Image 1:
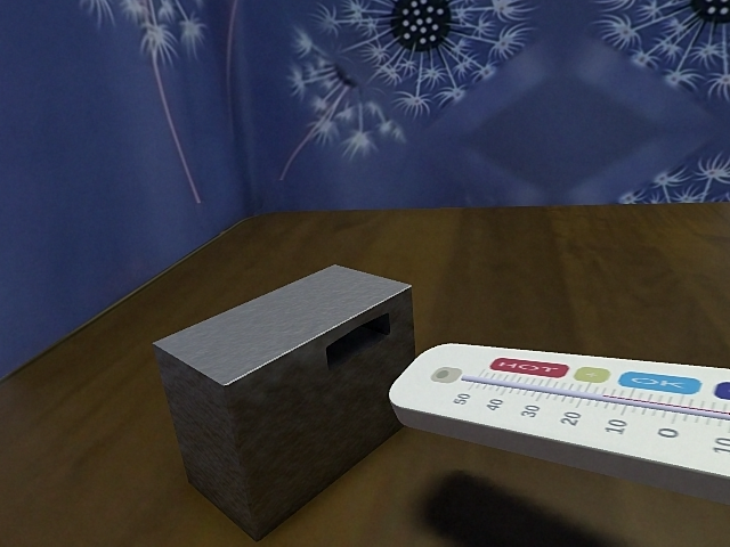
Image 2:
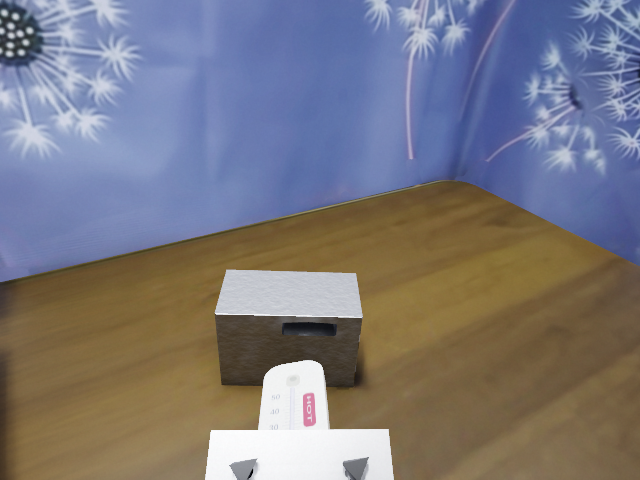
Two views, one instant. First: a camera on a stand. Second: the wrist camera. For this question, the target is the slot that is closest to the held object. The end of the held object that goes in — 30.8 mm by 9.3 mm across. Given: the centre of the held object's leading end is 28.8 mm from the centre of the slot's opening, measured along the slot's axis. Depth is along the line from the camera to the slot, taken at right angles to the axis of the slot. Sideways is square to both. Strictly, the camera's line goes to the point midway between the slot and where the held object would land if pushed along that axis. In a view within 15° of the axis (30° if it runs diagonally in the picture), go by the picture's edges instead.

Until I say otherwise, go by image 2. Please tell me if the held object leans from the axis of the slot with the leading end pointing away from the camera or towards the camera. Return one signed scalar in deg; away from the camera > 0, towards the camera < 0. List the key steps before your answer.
If it were straight, the held object would be seen about 48° from end-on
It's seen about 35° from end-on
Its rear end leans 48 - 35 = 13° towards the camera, so its leading end points away from the camera
Final answer: 13
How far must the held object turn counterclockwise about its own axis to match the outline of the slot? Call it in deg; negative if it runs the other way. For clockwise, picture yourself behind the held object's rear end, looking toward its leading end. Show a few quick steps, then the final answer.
Across its leading end, its midline runs from [275, 371] to [314, 365]
Matched to the slot, that would run from [274, 368] to [314, 368]
So it's rolled about 12° counterclockwise
Final answer: -12
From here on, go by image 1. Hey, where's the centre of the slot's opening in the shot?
[360, 339]
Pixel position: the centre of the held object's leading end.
[409, 379]
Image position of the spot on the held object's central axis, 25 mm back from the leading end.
[476, 390]
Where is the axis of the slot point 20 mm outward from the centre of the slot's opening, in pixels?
[403, 356]
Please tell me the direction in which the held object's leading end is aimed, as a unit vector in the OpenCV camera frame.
[-0.70, 0.02, 0.71]
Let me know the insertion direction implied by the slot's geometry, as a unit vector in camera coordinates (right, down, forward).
[-0.72, -0.19, 0.66]
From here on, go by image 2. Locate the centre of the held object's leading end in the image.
[294, 368]
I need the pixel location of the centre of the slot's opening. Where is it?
[309, 328]
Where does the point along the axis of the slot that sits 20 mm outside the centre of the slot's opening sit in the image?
[309, 354]
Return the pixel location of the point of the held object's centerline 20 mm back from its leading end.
[294, 392]
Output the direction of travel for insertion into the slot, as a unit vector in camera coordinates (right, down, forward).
[-0.02, -0.52, 0.85]
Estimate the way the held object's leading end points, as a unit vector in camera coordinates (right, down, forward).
[-0.05, -0.32, 0.94]
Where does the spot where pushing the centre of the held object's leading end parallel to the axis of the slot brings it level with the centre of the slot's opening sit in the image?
[296, 330]
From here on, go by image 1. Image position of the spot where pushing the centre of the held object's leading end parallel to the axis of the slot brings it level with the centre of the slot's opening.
[344, 353]
